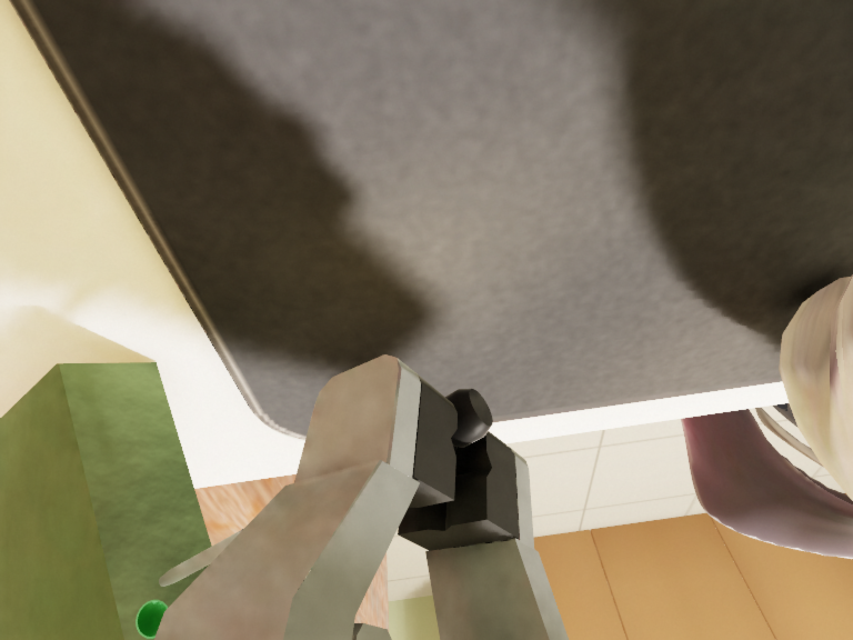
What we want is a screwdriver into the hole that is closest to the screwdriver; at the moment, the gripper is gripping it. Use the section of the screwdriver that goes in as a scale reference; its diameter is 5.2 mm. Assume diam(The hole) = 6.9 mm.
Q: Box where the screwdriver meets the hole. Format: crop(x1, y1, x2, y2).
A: crop(110, 490, 260, 640)
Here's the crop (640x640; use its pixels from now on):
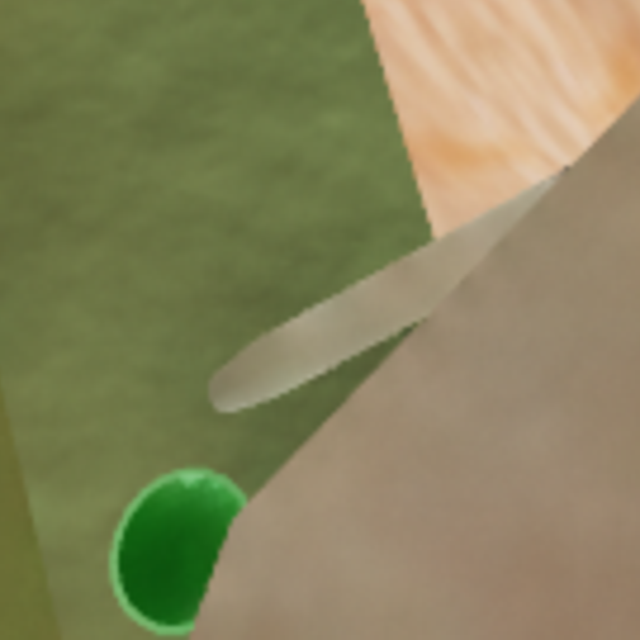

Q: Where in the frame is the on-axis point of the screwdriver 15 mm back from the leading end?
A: (389, 300)

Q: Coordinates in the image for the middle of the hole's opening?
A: (185, 549)

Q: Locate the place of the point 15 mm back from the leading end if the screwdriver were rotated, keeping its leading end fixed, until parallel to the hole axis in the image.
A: (381, 306)

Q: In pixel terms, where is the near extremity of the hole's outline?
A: (120, 585)

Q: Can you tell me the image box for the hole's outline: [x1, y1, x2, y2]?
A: [118, 476, 249, 625]

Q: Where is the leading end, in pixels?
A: (211, 398)

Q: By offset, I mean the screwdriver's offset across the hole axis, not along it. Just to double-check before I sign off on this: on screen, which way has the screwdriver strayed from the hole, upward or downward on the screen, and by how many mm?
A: Upward, 6.2 mm

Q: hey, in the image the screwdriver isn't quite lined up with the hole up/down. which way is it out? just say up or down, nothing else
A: up

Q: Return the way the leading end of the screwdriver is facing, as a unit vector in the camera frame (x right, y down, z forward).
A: [-0.79, 0.51, 0.34]

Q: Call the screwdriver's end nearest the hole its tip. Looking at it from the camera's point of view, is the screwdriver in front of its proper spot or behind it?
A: behind

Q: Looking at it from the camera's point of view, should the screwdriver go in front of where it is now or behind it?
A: front

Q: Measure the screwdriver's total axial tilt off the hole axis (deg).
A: 2°
